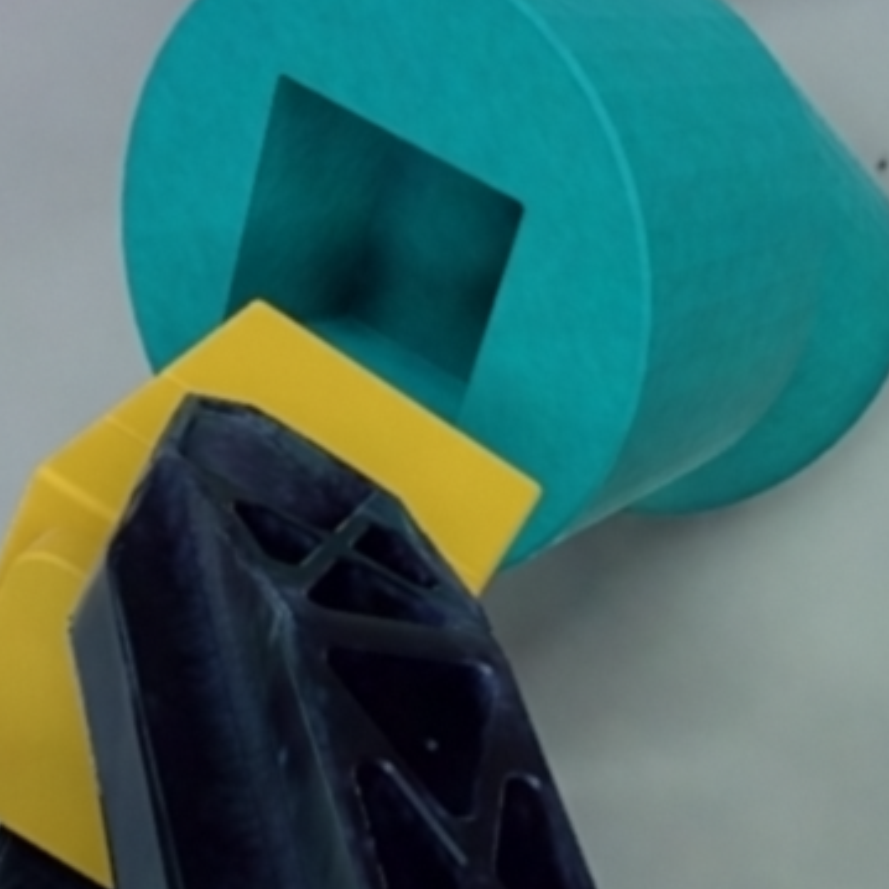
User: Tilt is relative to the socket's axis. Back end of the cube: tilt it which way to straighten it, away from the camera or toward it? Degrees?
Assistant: Away from the camera, 11°

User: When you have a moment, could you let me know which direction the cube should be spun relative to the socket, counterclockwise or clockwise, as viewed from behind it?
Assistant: Counterclockwise

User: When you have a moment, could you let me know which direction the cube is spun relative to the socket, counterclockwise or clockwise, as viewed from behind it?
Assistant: Clockwise

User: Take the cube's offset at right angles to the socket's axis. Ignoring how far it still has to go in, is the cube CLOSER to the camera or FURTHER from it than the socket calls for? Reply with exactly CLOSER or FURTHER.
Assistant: CLOSER

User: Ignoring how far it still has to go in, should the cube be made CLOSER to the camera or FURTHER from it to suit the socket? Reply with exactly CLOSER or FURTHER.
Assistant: FURTHER

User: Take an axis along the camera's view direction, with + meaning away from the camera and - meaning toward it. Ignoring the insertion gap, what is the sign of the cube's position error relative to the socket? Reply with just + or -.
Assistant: -

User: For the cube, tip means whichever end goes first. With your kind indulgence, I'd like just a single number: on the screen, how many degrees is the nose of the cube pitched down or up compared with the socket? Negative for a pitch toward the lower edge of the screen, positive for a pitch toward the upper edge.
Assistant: +13°

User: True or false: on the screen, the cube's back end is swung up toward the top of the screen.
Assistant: False

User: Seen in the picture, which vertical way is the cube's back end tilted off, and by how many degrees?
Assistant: Down, 13°

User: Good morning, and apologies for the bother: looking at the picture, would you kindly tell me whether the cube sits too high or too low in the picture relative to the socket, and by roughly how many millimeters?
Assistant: Too low, by 22 mm

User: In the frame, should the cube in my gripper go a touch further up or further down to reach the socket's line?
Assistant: up
